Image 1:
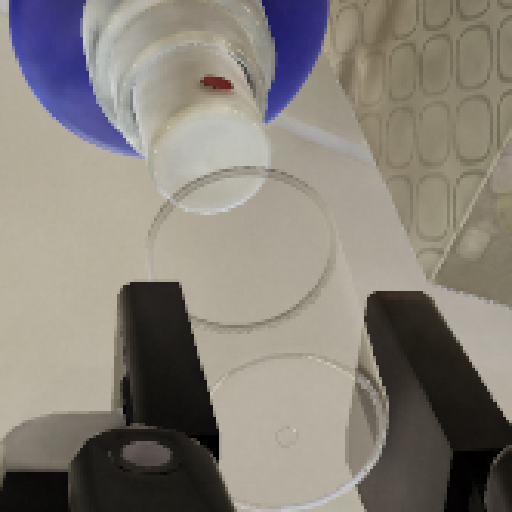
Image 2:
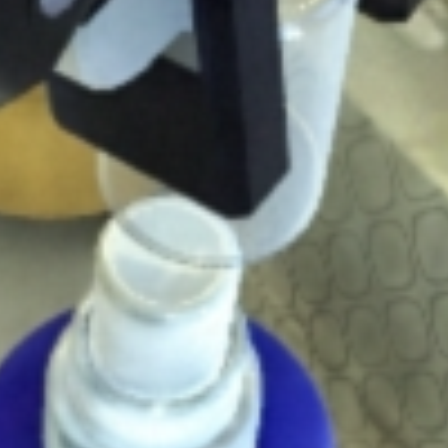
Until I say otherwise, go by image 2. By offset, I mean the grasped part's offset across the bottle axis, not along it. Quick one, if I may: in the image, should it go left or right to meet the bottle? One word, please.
left

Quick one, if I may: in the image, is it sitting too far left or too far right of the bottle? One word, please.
right

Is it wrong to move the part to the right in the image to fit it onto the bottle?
Yes
